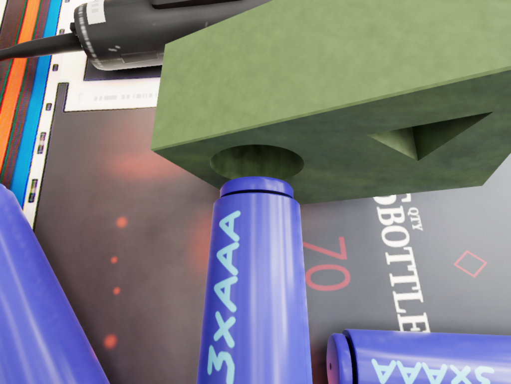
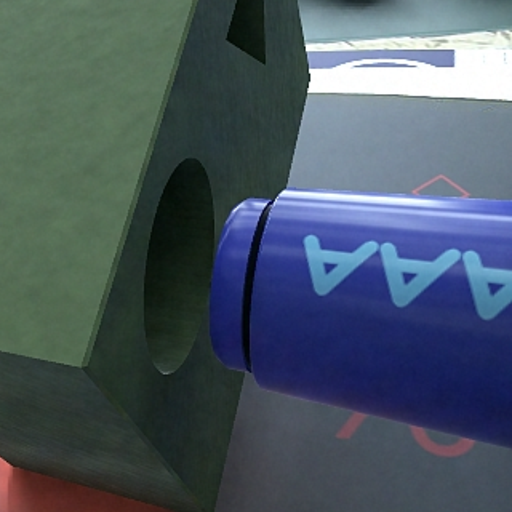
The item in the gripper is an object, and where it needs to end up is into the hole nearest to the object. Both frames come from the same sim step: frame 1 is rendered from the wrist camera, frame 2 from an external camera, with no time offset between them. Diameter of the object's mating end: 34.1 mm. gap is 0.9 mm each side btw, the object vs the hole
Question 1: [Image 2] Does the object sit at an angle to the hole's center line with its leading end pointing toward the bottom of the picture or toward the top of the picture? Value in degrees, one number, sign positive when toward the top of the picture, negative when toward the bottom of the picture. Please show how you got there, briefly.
Leading end at (226, 280)
30 mm back along its center line: (429, 310)
If it were straight, that would be at (430, 309)
The difference has a component of 1.1 px toward the bottom of the picture
At about 6.84 px/mm, that's 1.1 / 6.84 = 0.2 mm
Its back end leans asin(0.2 / 30) = 0° that way
So: 0
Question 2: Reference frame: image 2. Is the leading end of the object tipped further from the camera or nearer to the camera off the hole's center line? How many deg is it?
0°
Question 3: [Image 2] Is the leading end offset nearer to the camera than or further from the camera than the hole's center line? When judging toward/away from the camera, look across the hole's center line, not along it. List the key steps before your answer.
Image 2: leading end at (226, 280), hole at (182, 265)
Image 1: leading end at (256, 185), hole at (257, 166)
Let g be the gap along the axis, d the offset away from image 2's camera, and s the offset downward in image 2
s ≈ 1.5 mm
In image 2 it looks 7.3 mm out along the axis: 0.96 g + 0.3 d = 7.3
In image 1 it looks 0.0 mm across the axis (right is positive): 0.75 d - 0.66 s = 0.0
Solving: g = 7.2 mm, d = 1.3 mm
So: further
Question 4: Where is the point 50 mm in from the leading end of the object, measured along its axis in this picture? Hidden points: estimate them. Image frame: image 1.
(255, 329)
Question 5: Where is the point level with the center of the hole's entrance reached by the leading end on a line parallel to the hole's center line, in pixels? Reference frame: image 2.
(183, 274)
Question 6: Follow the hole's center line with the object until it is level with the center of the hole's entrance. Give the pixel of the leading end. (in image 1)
(257, 168)
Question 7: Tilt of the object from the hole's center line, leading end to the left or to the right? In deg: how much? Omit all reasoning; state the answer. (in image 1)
0°
